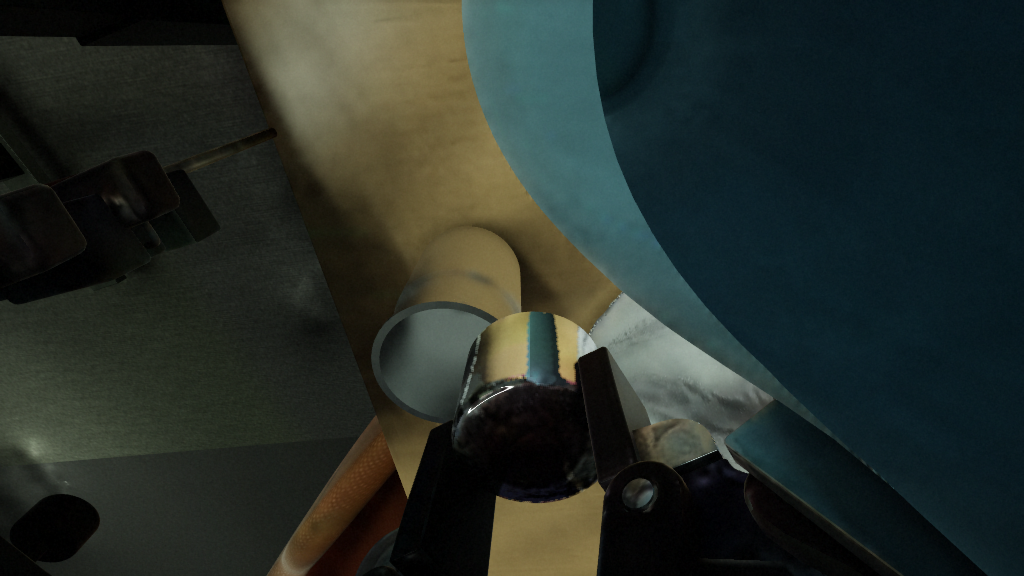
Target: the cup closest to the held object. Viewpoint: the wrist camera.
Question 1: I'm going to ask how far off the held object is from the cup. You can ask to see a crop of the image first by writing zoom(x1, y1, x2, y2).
zoom(340, 30, 820, 510)
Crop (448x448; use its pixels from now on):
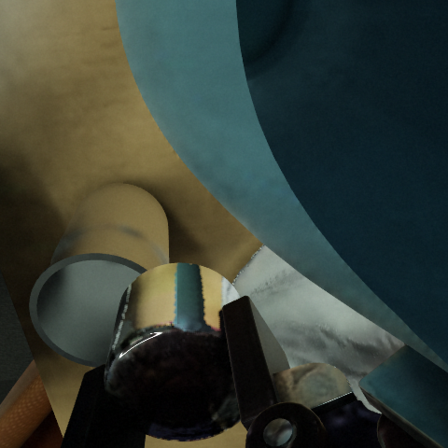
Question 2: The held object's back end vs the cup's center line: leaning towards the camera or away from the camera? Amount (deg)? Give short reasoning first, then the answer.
Leading end at (180, 316)
30 mm back along its center line: (179, 390)
If it were straight, that would be at (182, 395)
The difference has a component of 3.8 px towards the camera
At about 3.0 px/mm, that's 3.8 / 3.0 = 1.3 mm
Its back end leans asin(1.3 / 30) = 2° that way, so its leading end points away from the camera
So: Towards, 2°
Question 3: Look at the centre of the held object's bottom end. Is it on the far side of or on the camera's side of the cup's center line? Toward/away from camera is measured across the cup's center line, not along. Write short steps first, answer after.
Leading end at (180, 316), cup at (101, 314)
Gap along the axis ≈ 35.2 mm
Pushed straight in, it lands at (179, 257)
Its miss has a component of 65.8 px towards the camera
Scale that way ≈ 2.13 px/mm
Offset = 65.8 / 2.13 = 30.9 mm
So: Camera's side
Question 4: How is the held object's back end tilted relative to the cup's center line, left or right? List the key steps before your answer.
Leading end at (180, 316)
30 mm back along its center line: (179, 390)
If it were straight, that would be at (182, 395)
The difference has a component of 4.4 px left
At about 4.16 px/mm, that's 4.4 / 4.16 = 1.1 mm
Its back end leans asin(1.1 / 30) = 2° that way, so its leading end points right
So: Left
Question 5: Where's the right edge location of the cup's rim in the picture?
(164, 321)
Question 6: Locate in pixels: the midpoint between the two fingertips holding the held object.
(182, 358)
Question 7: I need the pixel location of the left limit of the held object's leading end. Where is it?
(118, 308)
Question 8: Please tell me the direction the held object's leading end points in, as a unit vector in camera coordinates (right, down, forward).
[0.05, -0.43, 0.90]
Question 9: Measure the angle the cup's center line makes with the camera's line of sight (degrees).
39°
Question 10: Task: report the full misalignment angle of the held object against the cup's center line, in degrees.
3°
